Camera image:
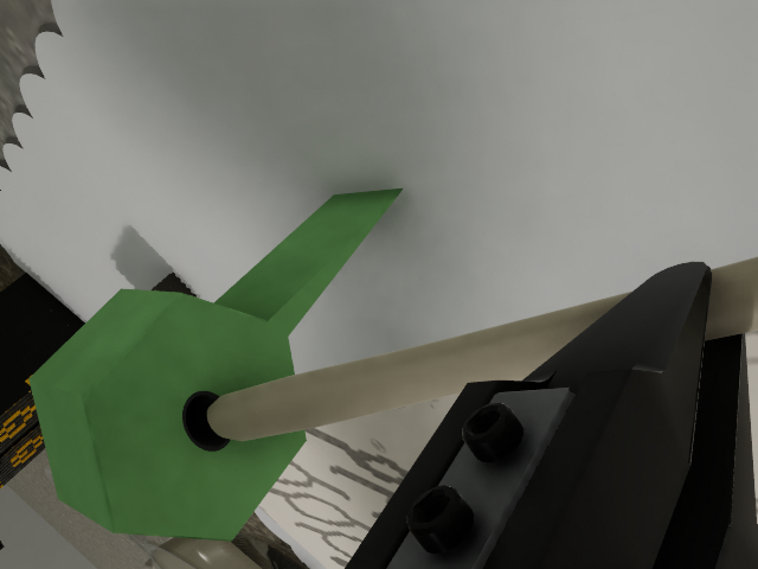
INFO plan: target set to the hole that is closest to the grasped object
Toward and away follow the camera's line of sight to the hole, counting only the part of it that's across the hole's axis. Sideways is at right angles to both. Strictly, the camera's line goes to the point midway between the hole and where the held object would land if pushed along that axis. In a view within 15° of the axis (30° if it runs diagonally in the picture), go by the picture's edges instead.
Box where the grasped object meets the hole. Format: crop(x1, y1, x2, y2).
crop(150, 340, 350, 540)
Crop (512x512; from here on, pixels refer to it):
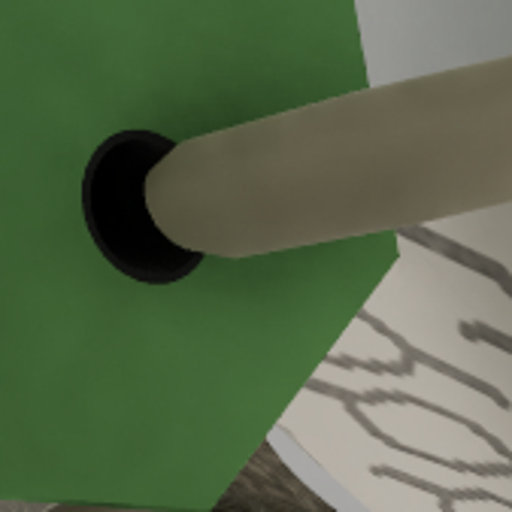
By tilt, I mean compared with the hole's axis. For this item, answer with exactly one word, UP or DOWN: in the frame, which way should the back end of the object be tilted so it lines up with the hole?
DOWN
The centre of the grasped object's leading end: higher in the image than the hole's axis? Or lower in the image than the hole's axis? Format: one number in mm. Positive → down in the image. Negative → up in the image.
-0.5
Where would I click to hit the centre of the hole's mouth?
[149, 207]
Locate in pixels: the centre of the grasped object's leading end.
[174, 208]
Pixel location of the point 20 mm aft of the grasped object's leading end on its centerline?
[322, 172]
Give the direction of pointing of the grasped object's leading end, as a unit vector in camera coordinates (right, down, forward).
[-0.73, 0.26, 0.63]
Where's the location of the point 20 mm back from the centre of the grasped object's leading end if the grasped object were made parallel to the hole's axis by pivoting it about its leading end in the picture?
[309, 248]
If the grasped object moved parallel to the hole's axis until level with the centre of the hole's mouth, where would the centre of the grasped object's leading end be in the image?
[150, 201]
